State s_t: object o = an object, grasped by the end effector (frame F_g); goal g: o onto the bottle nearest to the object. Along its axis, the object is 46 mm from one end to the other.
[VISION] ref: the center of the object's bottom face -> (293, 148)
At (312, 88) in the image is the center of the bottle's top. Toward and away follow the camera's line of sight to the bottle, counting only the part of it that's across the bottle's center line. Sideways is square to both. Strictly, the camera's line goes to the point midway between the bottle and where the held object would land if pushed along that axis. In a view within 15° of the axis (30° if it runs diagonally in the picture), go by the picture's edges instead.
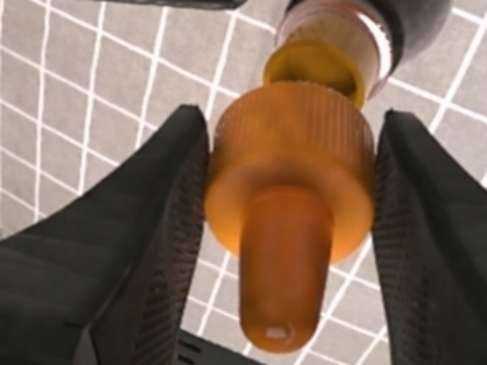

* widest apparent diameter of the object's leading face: 162 px
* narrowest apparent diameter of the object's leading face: 128 px
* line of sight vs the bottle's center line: 33°
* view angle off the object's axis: 38°

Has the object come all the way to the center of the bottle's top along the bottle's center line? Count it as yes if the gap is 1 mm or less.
no
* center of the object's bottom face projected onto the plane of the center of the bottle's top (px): (328, 85)

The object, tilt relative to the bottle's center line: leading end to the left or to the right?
left

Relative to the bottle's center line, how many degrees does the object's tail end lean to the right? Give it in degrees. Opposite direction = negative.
14

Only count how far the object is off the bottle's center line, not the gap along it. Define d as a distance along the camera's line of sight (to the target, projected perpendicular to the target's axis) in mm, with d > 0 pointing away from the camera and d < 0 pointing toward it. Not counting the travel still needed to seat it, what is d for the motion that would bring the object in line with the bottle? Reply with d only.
3

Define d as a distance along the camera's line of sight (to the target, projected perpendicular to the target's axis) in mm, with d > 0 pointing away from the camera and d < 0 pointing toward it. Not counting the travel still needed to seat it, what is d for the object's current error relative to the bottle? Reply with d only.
-3
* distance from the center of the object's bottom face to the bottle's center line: 4 mm
